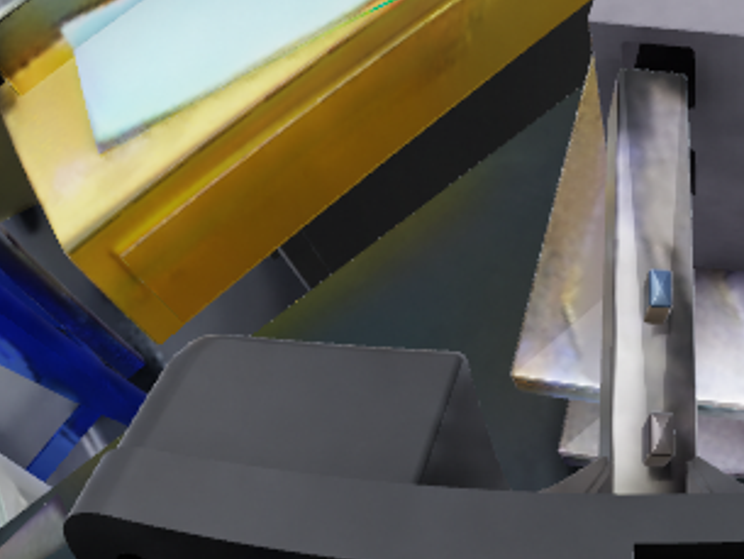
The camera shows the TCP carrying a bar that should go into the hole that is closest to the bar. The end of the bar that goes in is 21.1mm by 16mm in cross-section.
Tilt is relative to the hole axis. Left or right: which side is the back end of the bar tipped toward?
Right
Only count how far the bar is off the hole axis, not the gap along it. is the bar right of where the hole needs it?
no
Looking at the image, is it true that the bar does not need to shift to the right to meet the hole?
No
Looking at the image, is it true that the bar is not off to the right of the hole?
Yes
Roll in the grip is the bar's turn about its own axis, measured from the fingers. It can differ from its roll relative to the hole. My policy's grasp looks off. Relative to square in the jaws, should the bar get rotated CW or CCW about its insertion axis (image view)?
CCW
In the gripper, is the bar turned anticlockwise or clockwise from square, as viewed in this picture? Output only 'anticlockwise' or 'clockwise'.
clockwise
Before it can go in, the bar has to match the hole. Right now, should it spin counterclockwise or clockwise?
counterclockwise
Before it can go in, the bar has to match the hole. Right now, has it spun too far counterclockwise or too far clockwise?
clockwise
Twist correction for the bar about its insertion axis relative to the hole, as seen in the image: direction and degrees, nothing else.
counterclockwise 11°
